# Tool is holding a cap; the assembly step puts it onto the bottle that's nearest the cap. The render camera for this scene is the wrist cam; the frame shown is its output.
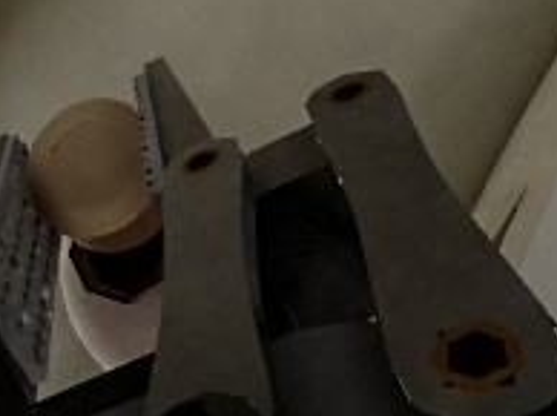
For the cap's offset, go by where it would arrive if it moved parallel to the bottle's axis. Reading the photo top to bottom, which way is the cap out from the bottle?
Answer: Toward the top
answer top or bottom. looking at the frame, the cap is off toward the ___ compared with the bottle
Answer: top
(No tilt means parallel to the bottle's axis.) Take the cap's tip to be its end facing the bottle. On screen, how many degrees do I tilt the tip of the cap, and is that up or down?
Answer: 6°, up
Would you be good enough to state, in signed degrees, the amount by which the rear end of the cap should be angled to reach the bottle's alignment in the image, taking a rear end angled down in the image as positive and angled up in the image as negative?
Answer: +6°
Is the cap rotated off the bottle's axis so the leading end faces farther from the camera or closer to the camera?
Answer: Closer
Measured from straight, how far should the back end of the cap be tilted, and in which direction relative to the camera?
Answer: 5°, toward the camera
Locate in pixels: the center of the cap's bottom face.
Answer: (114, 184)
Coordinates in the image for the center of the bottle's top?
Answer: (118, 247)
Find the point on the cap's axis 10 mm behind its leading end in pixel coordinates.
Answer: (98, 171)
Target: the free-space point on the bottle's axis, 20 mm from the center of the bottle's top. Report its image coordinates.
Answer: (89, 240)
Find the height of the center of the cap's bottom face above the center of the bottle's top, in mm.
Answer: 7.7 mm
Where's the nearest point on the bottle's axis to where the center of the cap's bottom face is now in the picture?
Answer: (108, 244)
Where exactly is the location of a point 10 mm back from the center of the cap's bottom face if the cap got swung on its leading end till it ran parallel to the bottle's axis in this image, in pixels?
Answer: (100, 177)
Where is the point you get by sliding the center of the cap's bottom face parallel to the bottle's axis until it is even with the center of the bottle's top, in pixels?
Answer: (124, 189)
